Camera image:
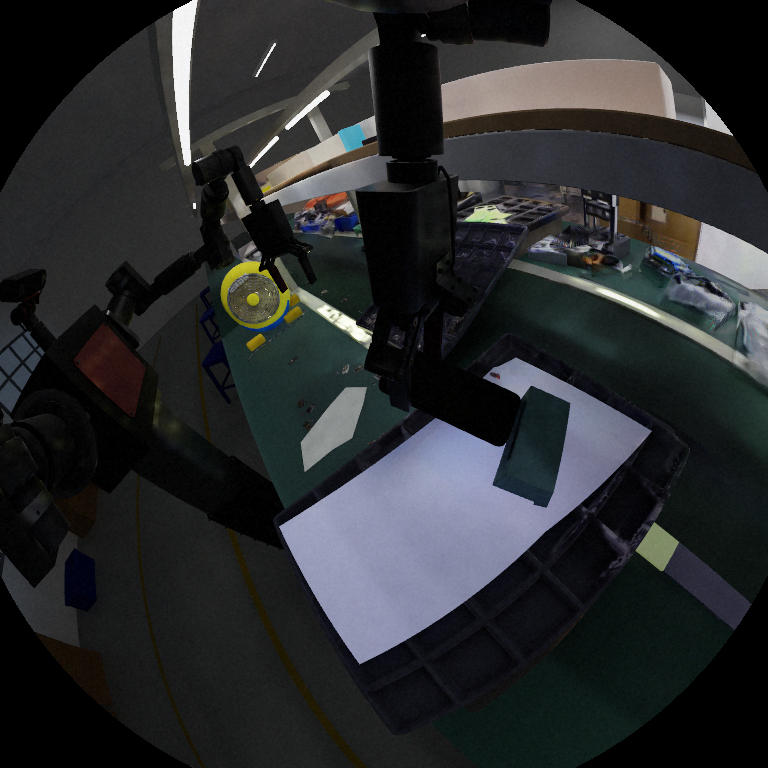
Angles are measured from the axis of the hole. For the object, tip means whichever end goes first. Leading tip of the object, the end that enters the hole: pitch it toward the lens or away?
Away
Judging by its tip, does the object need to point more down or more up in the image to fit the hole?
up
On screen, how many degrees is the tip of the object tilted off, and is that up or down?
2°, down
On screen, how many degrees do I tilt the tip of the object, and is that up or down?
2°, up
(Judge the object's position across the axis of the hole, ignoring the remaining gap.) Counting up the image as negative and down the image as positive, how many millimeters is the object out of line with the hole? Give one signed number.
-6 mm
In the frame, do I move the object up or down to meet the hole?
down
